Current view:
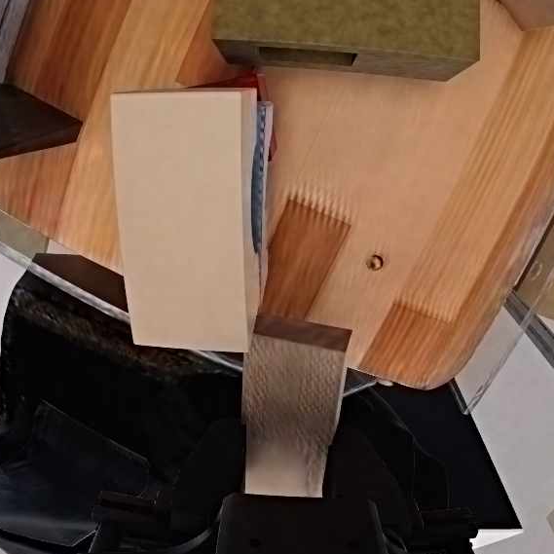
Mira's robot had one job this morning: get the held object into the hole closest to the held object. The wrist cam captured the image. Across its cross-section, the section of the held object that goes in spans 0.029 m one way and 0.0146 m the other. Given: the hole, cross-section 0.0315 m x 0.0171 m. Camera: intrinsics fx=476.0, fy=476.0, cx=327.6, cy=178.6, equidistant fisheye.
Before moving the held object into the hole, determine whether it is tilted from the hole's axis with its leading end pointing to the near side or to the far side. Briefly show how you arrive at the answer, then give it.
If it were straight, the held object would be seen about 109° from end-on
It's seen about 119° from end-on
Its tail end leans 119 - 109 = 10° to the far side, so its leading end points to the near side
Answer: near side
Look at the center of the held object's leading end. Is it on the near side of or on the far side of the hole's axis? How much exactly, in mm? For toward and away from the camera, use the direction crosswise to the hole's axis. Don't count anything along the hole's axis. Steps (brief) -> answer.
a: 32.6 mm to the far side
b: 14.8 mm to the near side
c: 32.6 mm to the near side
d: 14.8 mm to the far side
Leading end at (300, 331), hole at (305, 56)
Gap along the axis ≈ 82.0 mm
Pushed straight in, it lands at (320, 44)
Its miss has a component of 12.7 px to the near side
Scale that way ≈ 0.86 px/mm
Offset = 12.7 / 0.86 = 14.8 mm
Answer: b
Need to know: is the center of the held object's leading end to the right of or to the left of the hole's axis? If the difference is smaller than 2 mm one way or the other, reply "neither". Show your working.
Leading end at (300, 331), hole at (305, 56)
Gap along the axis ≈ 82.0 mm
Pushed straight in, it lands at (320, 44)
Its miss has a component of 14.3 px right
Scale that way ≈ 3.34 px/mm
Offset = 14.3 / 3.34 = 4.3 mm
Answer: right
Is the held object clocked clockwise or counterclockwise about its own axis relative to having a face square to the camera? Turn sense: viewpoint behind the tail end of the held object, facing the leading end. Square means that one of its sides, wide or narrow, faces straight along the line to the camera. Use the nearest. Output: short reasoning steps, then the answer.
Across its leading end, its midline runs from (252, 320) to (349, 340)
Square to the camera, that would run from (250, 325) to (350, 335)
So it's rolled about 12° counterclockwise
Answer: counterclockwise
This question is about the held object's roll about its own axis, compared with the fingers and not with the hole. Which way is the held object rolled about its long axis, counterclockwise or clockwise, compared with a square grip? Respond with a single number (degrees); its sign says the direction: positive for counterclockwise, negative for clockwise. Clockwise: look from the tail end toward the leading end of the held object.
+16
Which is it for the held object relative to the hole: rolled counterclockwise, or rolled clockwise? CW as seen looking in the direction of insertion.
counterclockwise
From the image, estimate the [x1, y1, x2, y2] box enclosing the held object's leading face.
[244, 310, 353, 352]
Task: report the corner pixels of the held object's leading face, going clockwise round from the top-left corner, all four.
(260, 310), (353, 328), (345, 352), (244, 332)
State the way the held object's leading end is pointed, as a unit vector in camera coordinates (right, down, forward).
[0.10, -0.98, -0.19]
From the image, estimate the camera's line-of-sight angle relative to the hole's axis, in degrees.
76°
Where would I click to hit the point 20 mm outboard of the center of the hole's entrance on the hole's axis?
(300, 118)
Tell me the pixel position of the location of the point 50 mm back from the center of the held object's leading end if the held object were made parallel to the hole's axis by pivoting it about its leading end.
(292, 471)
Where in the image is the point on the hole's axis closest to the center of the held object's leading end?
(287, 315)
